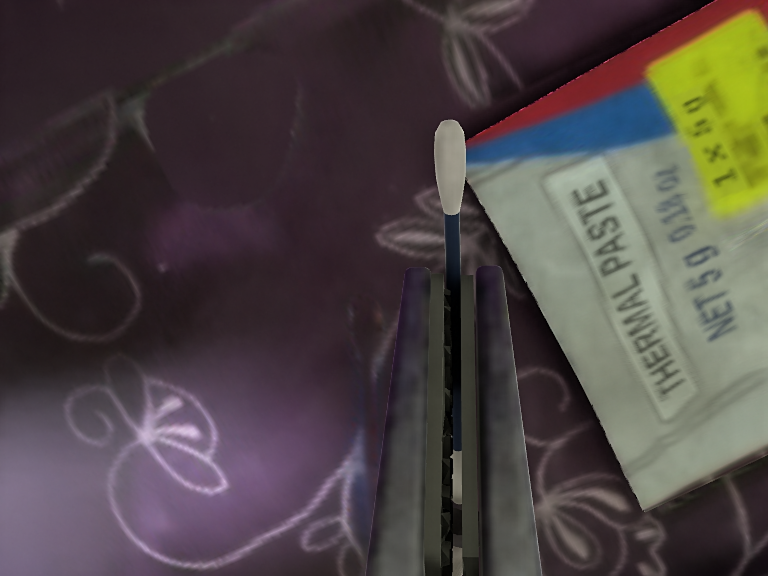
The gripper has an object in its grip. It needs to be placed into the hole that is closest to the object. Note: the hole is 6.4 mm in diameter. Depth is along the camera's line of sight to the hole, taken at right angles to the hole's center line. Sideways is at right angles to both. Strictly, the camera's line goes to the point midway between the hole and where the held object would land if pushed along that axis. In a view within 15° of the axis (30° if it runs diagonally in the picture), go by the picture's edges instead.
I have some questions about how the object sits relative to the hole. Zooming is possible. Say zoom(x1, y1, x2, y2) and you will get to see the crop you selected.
zoom(390, 380, 580, 570)
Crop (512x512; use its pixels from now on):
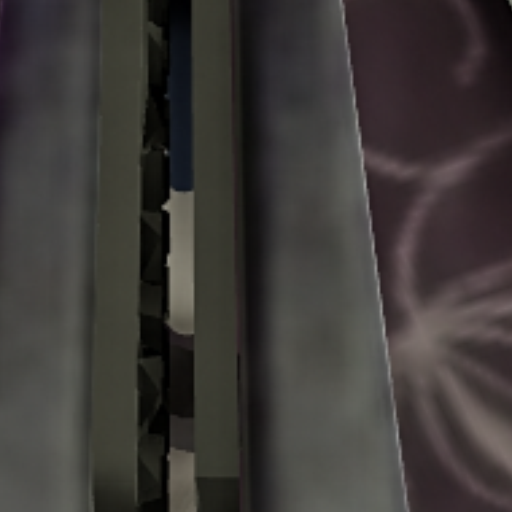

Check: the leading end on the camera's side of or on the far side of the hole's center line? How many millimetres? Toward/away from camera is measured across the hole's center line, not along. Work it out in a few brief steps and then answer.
Leading end at (187, 326), hole at (179, 381)
Gap along the axis ≈ 1.6 mm
Pushed straight in, it lands at (179, 340)
Its miss has a component of 33.9 px away from the camera
Scale that way ≈ 10.09 px/mm
Offset = 33.9 / 10.09 = 3.4 mm
Answer: far side, 3.4 mm

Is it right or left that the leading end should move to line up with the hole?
right

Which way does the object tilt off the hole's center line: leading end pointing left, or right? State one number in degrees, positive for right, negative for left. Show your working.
Leading end at (187, 326)
30 mm back along its center line: (179, 15)
If it were straight, that would be at (354, 34)
The difference has a component of 160.1 px left
At about 15.7 px/mm, that's 160.1 / 15.7 = 10.2 mm
Its rear end leans asin(10.2 / 30) = 20° that way, so its leading end points right
Answer: 20

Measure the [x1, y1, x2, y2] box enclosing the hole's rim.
[137, 344, 221, 418]

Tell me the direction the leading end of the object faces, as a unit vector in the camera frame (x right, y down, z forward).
[0.07, 0.80, 0.59]

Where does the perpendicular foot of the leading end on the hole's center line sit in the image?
(187, 366)
